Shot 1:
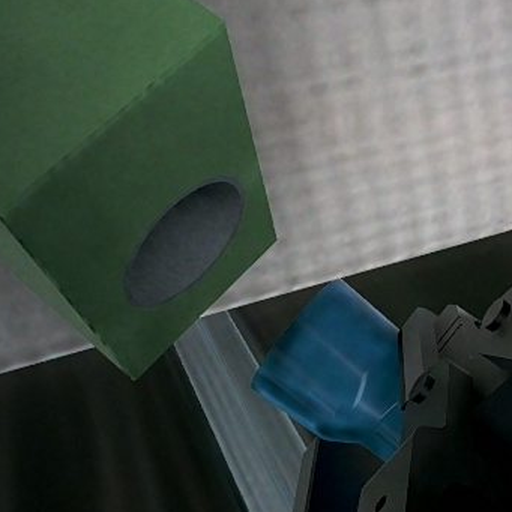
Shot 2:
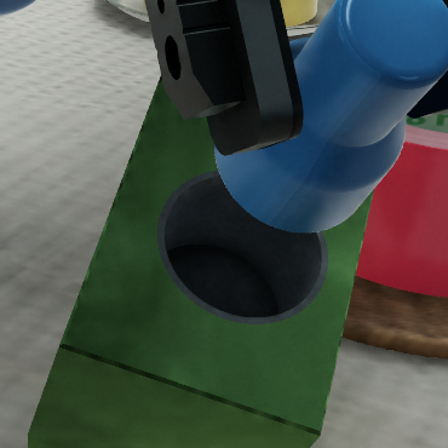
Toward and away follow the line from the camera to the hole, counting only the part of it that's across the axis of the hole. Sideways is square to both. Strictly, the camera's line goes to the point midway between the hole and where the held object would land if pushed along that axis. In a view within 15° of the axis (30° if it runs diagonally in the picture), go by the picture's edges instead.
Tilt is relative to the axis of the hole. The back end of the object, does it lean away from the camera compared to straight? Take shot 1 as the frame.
Yes

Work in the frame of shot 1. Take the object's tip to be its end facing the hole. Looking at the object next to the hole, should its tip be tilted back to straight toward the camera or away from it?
Its tip should be tilted back away from the camera.
